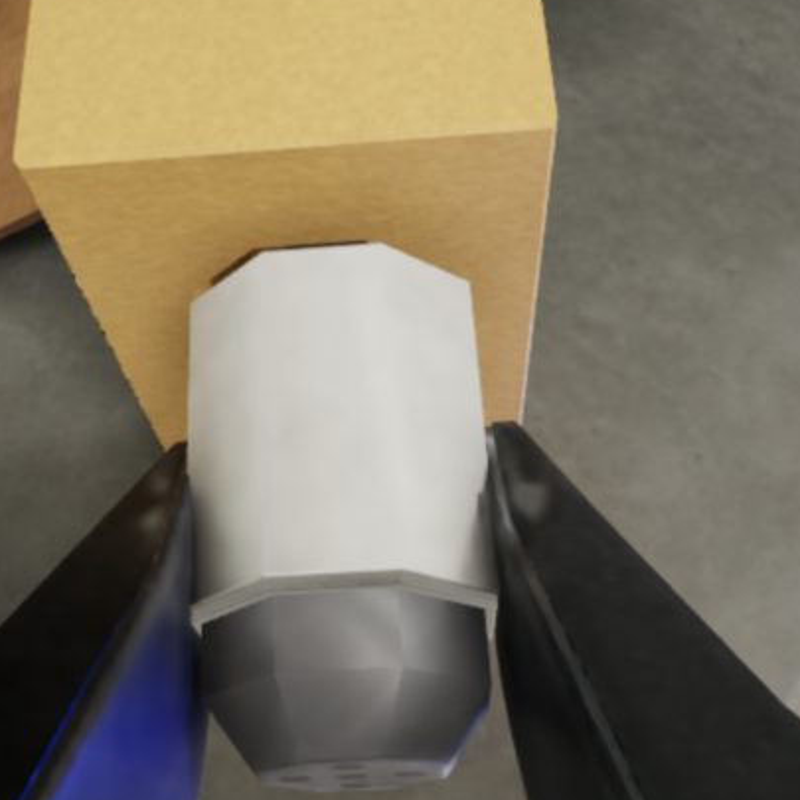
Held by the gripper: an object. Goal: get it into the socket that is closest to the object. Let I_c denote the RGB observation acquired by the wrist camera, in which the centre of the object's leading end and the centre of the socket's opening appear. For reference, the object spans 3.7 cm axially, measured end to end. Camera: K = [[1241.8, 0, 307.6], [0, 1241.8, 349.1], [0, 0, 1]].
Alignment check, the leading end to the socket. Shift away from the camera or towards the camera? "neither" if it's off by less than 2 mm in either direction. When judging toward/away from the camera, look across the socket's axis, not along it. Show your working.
Leading end at [333, 315], socket at [321, 310]
Gap along the axis ≈ 7.4 mm
Pushed straight in, it lands at [331, 240]
Its miss has a component of 69.3 px towards the camera
Scale that way ≈ 5.74 px/mm
Offset = 69.3 / 5.74 = 12.1 mm
Answer: Away

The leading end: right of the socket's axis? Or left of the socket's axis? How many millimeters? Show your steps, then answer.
Leading end at [333, 315], socket at [321, 310]
Gap along the axis ≈ 7.4 mm
Pushed straight in, it lands at [331, 240]
Its miss has a component of 12.1 px right
Scale that way ≈ 11.05 px/mm
Offset = 12.1 / 11.05 = 1.1 mm
Answer: Right, 1.1 mm

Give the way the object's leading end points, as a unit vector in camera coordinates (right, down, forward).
[-0.03, -0.88, 0.47]

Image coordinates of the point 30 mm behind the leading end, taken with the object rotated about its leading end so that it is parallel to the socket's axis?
[344, 677]

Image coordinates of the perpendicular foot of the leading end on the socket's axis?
[322, 379]

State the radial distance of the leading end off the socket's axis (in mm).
12.1 mm
